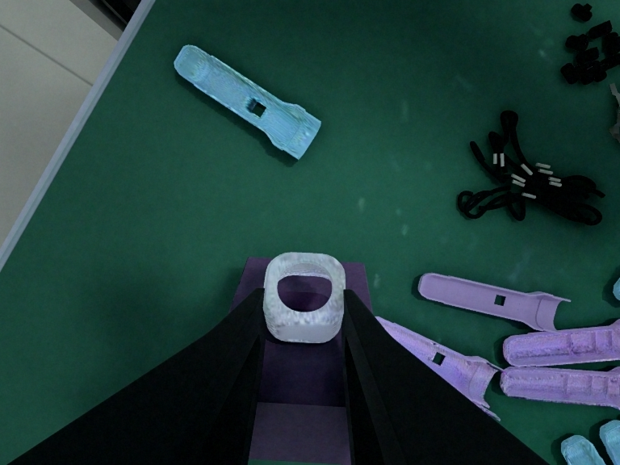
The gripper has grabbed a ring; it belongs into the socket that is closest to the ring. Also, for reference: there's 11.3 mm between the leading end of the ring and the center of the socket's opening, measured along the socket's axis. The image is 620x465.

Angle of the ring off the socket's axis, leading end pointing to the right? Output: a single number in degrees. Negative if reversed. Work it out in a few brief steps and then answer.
Leading end at (304, 305)
10 mm back along its center line: (304, 293)
If it were straight, that would be at (305, 283)
The difference has a component of 0.6 px to the left
At about 2.98 px/mm, that's 0.6 / 2.98 = 0.2 mm
Its tail end leans asin(0.2 / 10) = 1° that way, so its leading end points to the right
So: 1
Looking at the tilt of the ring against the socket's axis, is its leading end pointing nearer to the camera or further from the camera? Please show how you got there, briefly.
If it were straight, the ring would be seen about 48° from end-on
It's seen about 24° from end-on
Its tail end leans 48 - 24 = 24° nearer to the camera, so its leading end points further from the camera
So: further
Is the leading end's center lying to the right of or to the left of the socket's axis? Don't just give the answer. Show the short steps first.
Leading end at (304, 305), socket at (298, 316)
Gap along the axis ≈ 11.3 mm
Pushed straight in, it lands at (303, 328)
Its miss has a component of 5.2 px to the right
Scale that way ≈ 2.64 px/mm
Offset = 5.2 / 2.64 = 2.0 mm
So: right
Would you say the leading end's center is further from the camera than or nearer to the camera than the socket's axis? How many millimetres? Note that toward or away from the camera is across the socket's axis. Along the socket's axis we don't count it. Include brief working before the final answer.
Leading end at (304, 305), socket at (298, 316)
Gap along the axis ≈ 11.3 mm
Pushed straight in, it lands at (303, 328)
Its miss has a component of 12.7 px nearer to the camera
Scale that way ≈ 1.91 px/mm
Offset = 12.7 / 1.91 = 6.6 mm
So: nearer, 6.6 mm
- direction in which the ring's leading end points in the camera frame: [-0.02, 0.59, 0.81]
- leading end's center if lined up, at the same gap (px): (299, 293)
